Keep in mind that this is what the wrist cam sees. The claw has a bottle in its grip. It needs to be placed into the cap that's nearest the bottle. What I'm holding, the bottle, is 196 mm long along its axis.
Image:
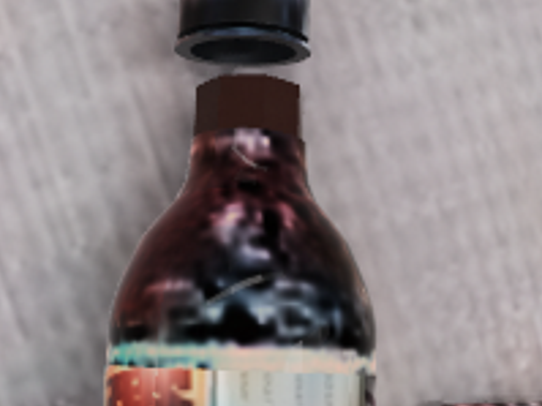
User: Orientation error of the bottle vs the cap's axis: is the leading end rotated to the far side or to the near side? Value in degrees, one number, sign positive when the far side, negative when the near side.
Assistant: +8

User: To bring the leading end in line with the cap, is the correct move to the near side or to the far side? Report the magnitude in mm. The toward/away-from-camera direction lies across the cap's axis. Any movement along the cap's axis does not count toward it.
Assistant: Hard to tell from this view: probably between 6.0 mm to the near side and 5.0 mm to the far side. I'd look again from closer, or from another side.

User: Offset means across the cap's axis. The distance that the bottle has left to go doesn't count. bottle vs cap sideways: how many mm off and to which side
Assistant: 2.1 mm, right

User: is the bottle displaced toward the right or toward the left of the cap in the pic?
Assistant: toward the right

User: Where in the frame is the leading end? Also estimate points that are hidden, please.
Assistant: x=250, y=91

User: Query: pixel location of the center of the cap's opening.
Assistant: x=242, y=52

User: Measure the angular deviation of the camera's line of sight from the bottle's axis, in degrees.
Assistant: 70

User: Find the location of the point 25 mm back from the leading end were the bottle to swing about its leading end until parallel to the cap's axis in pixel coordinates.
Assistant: x=247, y=197

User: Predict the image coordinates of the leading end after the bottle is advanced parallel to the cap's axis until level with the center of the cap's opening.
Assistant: x=252, y=55
